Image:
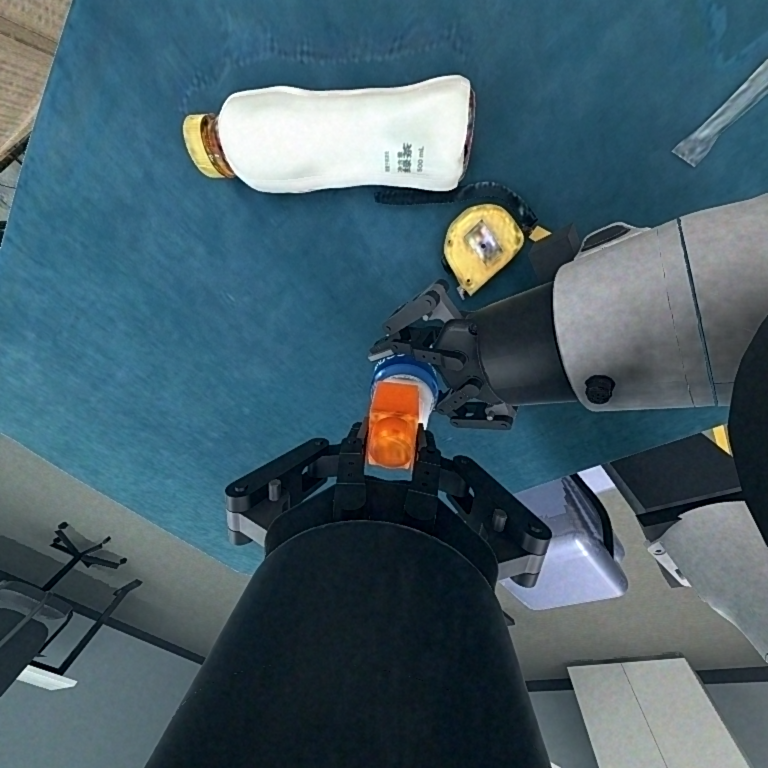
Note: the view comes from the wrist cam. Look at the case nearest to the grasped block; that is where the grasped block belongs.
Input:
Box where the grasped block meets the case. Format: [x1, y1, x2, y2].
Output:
[320, 350, 480, 510]
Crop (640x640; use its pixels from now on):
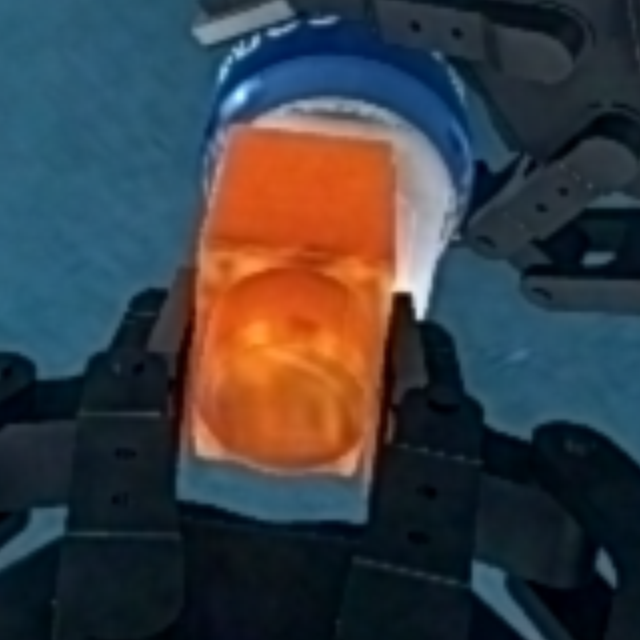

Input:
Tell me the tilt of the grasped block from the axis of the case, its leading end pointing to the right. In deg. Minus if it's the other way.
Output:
-1

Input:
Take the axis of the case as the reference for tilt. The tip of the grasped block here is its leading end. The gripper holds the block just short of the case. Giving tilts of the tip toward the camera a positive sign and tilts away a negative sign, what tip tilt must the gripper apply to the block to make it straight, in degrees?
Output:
+5°

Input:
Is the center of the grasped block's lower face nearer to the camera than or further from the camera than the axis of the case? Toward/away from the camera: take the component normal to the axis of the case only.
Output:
nearer

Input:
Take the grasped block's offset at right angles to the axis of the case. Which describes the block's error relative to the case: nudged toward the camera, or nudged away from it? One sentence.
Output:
It's nudged toward the camera.

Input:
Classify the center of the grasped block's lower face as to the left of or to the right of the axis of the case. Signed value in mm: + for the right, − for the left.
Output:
-5.6

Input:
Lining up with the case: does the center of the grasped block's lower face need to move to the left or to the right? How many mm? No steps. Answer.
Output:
right, 5.6 mm

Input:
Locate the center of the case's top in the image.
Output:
(325, 266)

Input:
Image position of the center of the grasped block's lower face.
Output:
(296, 272)

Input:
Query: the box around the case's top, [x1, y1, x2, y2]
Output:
[236, 170, 425, 353]

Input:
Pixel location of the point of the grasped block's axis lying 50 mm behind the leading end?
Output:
(275, 453)

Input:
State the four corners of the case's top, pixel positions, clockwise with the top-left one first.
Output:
(249, 170), (425, 193), (395, 353), (236, 331)

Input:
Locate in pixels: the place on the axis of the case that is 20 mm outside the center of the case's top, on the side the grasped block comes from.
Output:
(318, 331)

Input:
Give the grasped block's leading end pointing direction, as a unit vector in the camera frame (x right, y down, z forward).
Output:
[0.09, -0.44, 0.89]

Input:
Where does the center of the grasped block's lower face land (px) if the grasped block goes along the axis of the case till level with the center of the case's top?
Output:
(300, 243)

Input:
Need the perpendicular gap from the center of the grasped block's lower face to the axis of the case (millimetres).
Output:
7.4 mm
